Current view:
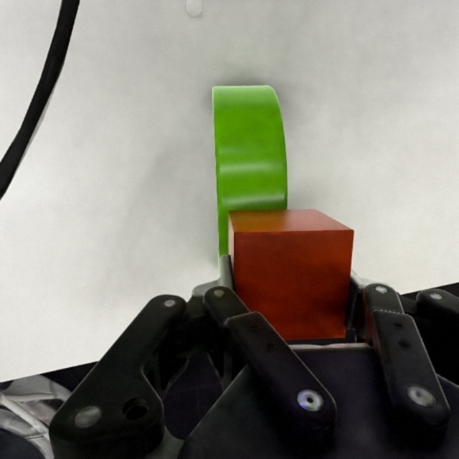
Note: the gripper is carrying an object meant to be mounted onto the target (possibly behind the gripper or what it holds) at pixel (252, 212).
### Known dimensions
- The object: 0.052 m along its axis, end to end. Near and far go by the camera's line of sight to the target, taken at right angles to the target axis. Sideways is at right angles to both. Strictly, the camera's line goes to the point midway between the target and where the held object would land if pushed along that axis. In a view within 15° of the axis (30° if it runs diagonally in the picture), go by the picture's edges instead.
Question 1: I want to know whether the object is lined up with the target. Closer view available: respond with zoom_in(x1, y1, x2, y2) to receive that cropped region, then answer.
zoom_in(170, 160, 330, 320)
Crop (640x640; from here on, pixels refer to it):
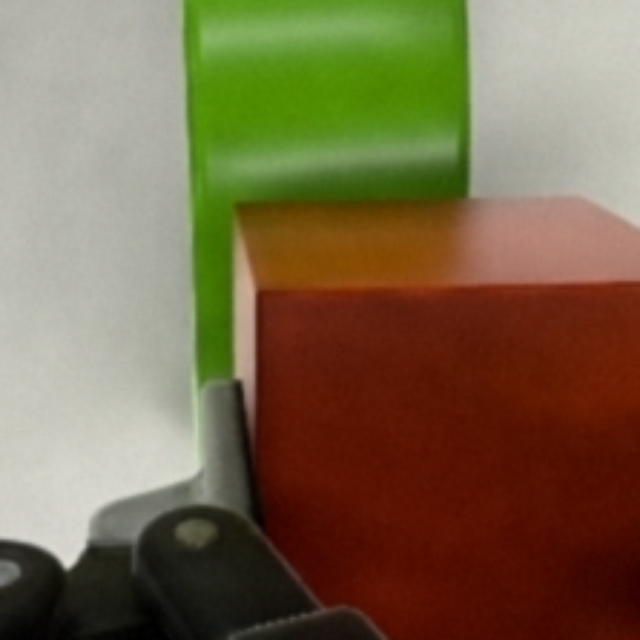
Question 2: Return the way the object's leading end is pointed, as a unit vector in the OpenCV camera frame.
[-0.05, -0.23, 0.97]
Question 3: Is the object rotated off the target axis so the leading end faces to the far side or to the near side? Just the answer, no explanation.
far side
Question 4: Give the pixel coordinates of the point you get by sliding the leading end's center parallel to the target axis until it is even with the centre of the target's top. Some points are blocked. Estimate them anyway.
(399, 355)
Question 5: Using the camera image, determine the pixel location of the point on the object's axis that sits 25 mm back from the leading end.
(439, 425)
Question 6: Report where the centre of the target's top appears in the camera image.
(332, 211)
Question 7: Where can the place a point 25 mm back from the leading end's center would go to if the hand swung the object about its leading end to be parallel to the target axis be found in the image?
(439, 445)
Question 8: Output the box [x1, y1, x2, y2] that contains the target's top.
[188, 122, 473, 296]
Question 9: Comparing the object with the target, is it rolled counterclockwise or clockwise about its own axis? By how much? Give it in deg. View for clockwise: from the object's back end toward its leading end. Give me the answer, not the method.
1° clockwise
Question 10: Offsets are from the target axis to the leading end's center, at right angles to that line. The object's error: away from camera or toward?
Away from the camera.
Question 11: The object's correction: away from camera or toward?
Toward the camera.
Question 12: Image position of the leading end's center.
(405, 366)
